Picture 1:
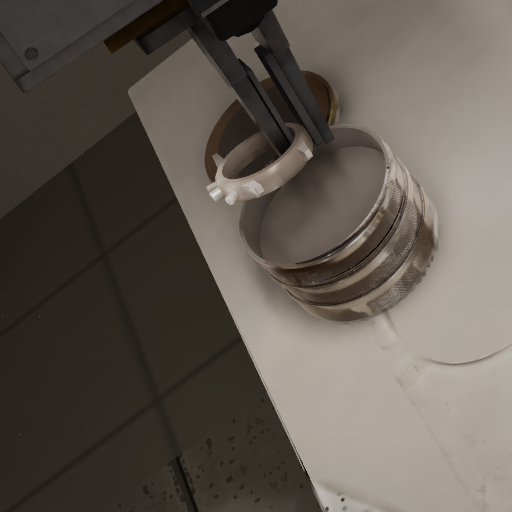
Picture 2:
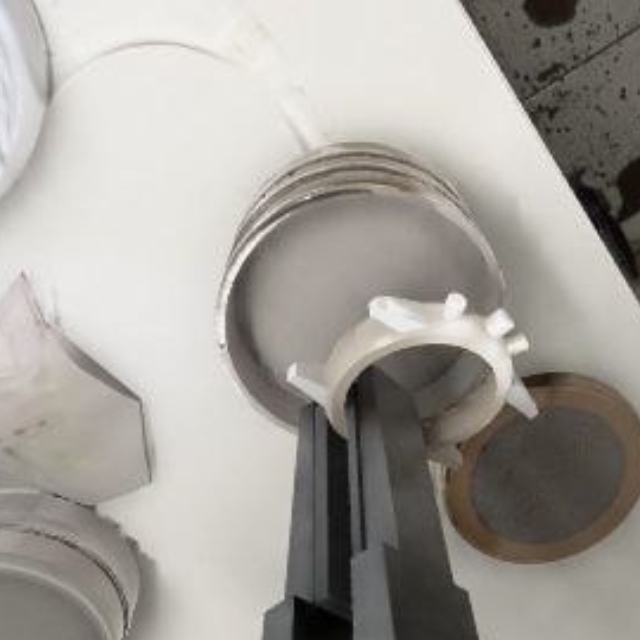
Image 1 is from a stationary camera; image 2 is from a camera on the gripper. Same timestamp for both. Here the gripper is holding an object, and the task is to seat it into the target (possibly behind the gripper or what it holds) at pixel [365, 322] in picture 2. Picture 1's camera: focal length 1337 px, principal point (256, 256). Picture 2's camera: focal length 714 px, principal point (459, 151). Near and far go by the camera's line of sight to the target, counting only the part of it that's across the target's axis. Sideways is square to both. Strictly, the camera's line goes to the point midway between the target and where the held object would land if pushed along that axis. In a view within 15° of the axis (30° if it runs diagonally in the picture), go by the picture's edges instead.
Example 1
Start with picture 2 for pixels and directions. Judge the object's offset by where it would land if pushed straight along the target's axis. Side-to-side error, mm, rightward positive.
10.0 mm
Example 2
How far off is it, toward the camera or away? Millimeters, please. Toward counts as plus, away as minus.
-3.8 mm
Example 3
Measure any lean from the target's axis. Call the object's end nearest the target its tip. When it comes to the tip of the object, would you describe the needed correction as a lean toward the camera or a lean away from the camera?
Away
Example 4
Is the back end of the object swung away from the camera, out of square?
Yes
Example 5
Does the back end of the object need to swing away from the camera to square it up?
No
